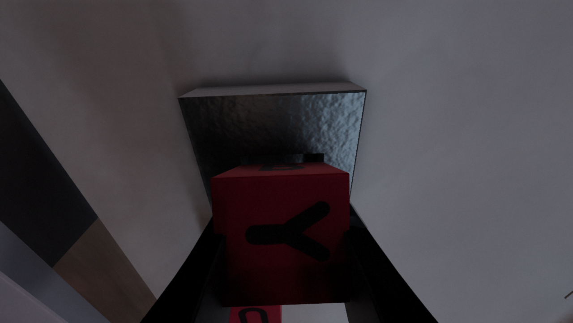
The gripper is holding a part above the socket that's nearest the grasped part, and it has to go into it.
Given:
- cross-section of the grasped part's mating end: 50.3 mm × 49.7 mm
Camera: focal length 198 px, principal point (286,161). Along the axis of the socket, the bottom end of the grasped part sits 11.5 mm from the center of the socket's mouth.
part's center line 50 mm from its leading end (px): (282,241)
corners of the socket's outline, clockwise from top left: (239,156), (324,153), (320,214), (250,217)
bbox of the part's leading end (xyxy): [241, 161, 324, 242]
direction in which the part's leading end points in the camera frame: [-0.01, -0.08, 1.00]
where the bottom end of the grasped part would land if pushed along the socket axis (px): (283,191)
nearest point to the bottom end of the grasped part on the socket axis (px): (283,199)
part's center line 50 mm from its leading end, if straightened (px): (284,286)
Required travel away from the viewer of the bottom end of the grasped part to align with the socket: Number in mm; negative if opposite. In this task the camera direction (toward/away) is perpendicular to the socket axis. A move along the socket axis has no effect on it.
-2.5
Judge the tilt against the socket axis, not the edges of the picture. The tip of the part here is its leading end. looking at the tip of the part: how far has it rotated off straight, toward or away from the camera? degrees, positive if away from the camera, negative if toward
+26°
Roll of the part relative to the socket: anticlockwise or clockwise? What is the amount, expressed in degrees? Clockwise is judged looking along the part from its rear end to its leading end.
0°
